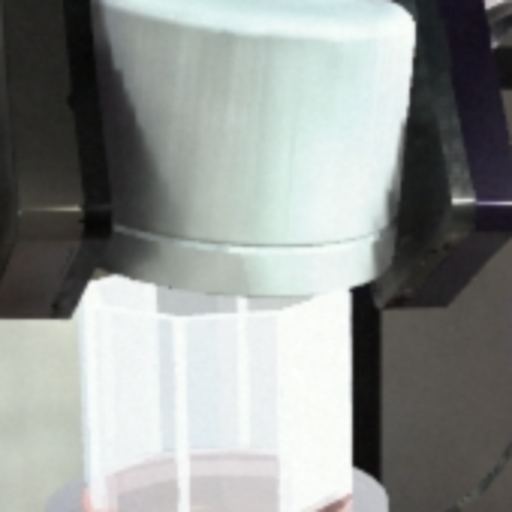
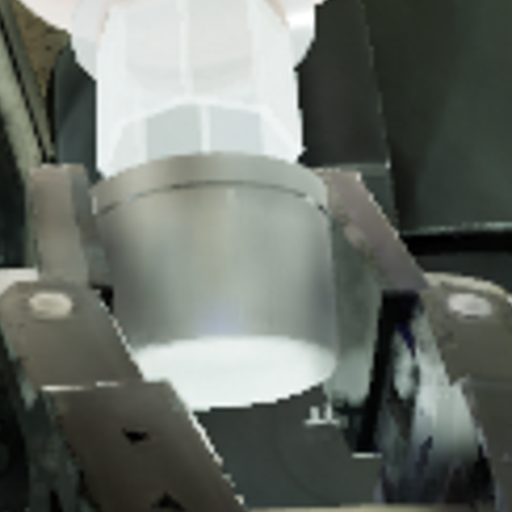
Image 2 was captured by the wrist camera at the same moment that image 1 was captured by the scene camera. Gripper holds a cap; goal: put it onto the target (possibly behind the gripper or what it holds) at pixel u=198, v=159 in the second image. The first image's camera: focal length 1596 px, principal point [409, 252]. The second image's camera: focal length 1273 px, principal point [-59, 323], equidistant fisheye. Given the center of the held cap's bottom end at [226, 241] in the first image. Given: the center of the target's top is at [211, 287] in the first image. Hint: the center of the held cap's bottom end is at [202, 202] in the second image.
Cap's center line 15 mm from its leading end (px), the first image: [240, 84]
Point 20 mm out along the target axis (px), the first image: [207, 77]
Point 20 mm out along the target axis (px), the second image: [204, 294]
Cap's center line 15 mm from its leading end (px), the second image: [211, 313]
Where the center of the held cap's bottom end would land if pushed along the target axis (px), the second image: [200, 171]
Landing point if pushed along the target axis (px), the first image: [227, 292]
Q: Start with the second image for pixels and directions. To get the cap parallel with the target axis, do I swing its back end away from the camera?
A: No
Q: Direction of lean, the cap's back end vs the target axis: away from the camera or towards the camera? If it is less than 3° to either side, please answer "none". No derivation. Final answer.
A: Away
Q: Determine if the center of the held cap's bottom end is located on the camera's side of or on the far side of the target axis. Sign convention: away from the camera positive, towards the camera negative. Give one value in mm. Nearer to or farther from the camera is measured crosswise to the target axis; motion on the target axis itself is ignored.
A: 2.8
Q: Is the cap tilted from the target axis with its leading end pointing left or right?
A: Left
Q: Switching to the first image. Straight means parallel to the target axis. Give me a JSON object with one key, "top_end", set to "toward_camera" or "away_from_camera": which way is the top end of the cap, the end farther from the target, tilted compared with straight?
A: {"top_end": "toward_camera"}
